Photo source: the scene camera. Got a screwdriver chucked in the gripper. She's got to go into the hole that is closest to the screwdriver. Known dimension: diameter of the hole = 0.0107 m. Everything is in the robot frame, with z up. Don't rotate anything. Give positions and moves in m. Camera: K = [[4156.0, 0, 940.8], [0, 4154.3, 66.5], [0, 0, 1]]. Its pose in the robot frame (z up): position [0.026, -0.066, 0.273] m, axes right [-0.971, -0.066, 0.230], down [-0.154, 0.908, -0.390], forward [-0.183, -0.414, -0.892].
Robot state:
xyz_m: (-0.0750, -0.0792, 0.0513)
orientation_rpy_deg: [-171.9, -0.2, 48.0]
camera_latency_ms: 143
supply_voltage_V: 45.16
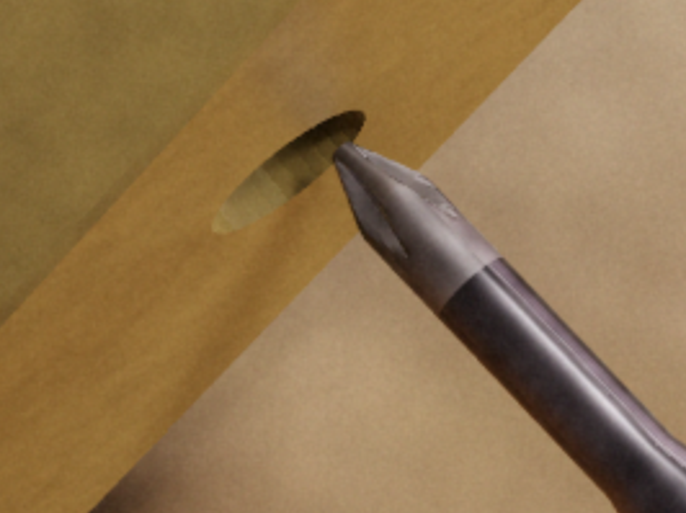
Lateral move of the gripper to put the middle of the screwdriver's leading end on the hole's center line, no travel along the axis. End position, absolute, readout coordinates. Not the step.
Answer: (-0.0729, -0.0771, 0.0506)
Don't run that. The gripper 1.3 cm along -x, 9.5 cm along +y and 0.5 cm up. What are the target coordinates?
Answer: (-0.0880, 0.0158, 0.0563)
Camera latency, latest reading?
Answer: 143 ms
